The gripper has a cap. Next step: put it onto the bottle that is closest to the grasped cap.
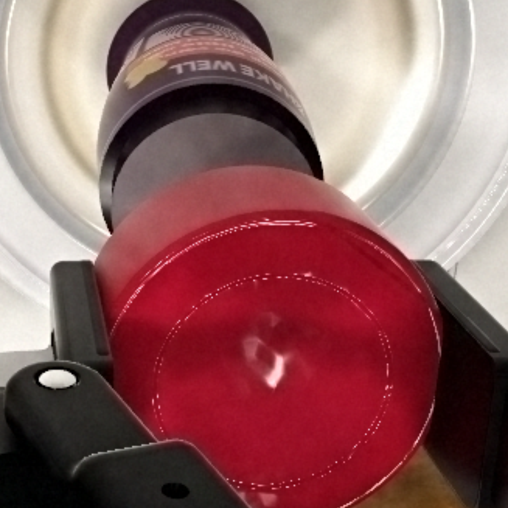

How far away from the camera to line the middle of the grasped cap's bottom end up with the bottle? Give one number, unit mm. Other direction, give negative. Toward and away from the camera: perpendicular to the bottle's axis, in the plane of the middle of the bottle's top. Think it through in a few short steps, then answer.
Leading end at [240, 316], bottle at [214, 211]
Gap along the axis ≈ 54.5 mm
Pushed straight on, it lands at [214, 185]
Its miss has a component of 25.2 px towards the camera
Scale that way ≈ 4.55 px/mm
Offset = 25.2 / 4.55 = 5.5 mm
Answer: 5.5
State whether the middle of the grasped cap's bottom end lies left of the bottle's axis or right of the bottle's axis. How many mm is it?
1.1 mm right
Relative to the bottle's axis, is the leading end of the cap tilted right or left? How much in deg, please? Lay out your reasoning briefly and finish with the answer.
Leading end at [240, 316]
20 mm back along its center line: [271, 381]
If it were straight, that would be at [254, 387]
The difference has a component of 17.9 px right
At about 7.38 px/mm, that's 17.9 / 7.38 = 2.4 mm
Its rear end leans asin(2.4 / 20) = 7° that way, so its leading end points left
Answer: 7° left
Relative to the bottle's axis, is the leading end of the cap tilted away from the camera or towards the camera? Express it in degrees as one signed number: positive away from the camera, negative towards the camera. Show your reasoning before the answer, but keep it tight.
Leading end at [240, 316]
20 mm back along its center line: [271, 381]
If it were straight, that would be at [254, 387]
The difference has a component of 3.2 px towards the camera
At about 6.31 px/mm, that's 3.2 / 6.31 = 0.5 mm
Its rear end leans asin(0.5 / 20) = 1° that way, so its leading end points away from the camera
Answer: 1
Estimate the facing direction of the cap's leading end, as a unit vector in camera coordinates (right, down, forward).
[-0.03, -0.30, 0.95]
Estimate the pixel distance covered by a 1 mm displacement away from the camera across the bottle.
4.5
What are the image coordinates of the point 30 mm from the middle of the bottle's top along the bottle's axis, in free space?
[226, 277]
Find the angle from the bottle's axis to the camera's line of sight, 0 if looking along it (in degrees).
24
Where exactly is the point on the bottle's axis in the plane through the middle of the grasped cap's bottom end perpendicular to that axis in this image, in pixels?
[239, 348]
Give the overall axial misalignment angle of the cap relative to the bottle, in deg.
7
